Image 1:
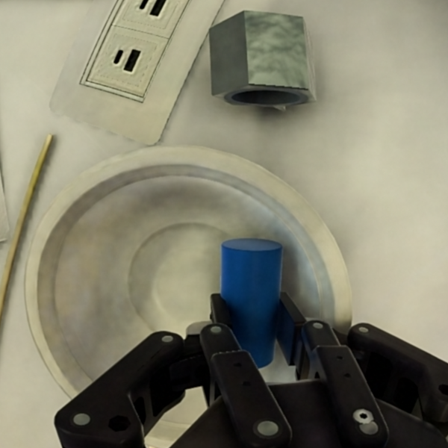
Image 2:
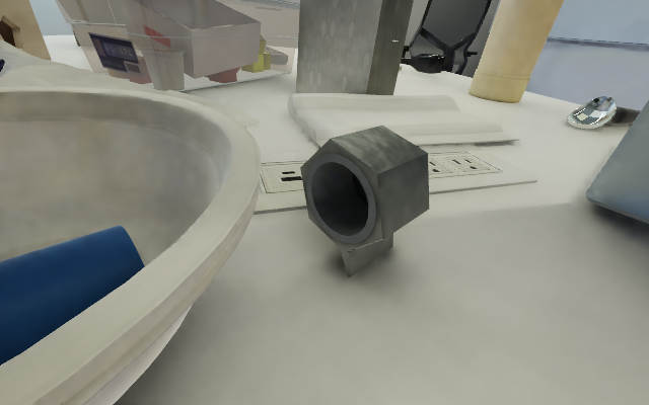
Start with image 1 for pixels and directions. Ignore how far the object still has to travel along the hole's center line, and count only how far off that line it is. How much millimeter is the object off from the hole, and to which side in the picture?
7 mm to the left

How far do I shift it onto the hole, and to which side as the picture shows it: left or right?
7 mm to the right

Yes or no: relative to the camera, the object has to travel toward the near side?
Yes

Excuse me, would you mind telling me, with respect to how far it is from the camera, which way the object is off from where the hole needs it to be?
Too far from the camera
